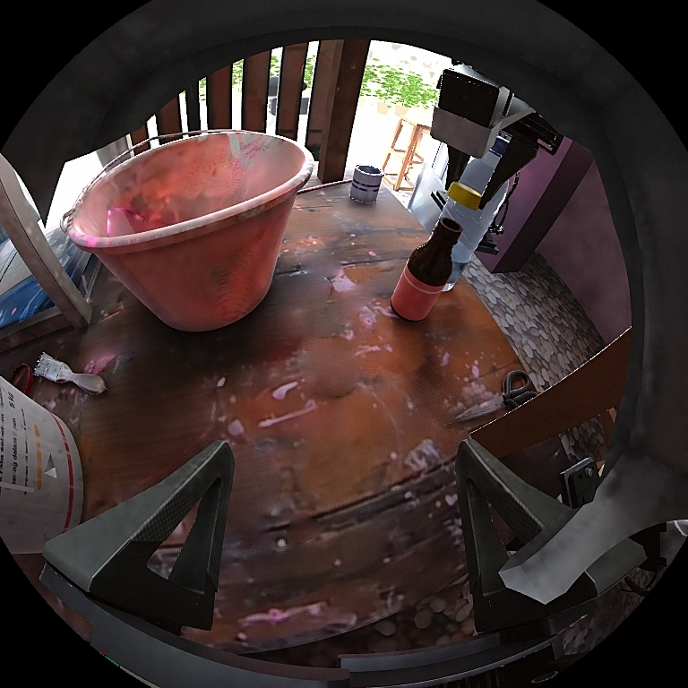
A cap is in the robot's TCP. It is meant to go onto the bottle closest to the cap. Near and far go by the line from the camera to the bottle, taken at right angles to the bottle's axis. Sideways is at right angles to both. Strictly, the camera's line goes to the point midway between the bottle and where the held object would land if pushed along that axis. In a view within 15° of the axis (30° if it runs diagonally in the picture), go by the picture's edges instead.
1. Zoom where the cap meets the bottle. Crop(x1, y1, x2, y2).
crop(410, 170, 510, 270)
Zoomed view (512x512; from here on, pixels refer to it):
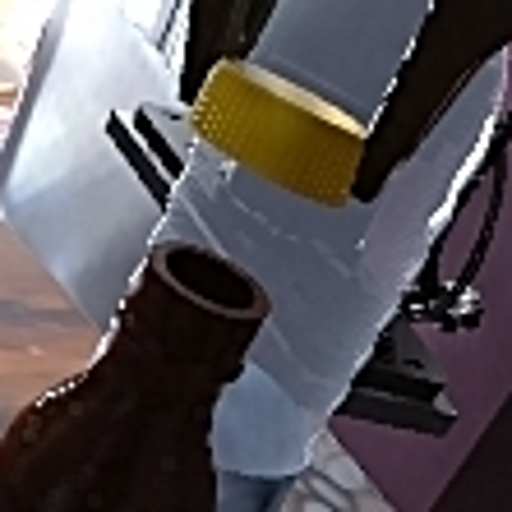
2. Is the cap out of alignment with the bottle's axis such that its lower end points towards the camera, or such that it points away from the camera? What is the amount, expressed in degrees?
10.0 deg towards
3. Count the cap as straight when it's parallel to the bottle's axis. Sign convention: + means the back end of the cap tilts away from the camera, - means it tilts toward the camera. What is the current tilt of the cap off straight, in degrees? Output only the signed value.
+10.0
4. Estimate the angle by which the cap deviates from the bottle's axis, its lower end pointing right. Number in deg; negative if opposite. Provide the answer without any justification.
-1.1
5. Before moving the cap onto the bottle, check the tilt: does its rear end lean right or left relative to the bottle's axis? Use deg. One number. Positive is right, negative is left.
+1.1
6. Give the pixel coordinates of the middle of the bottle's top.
(210, 279)
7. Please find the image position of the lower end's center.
(266, 162)
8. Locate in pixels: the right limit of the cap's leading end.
(343, 206)
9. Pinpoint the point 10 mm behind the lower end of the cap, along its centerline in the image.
(289, 115)
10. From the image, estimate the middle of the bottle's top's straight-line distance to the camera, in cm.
27.6 cm
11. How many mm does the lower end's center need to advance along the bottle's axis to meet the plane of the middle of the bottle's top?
27 mm
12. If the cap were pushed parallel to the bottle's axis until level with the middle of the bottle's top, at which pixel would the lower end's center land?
(207, 282)
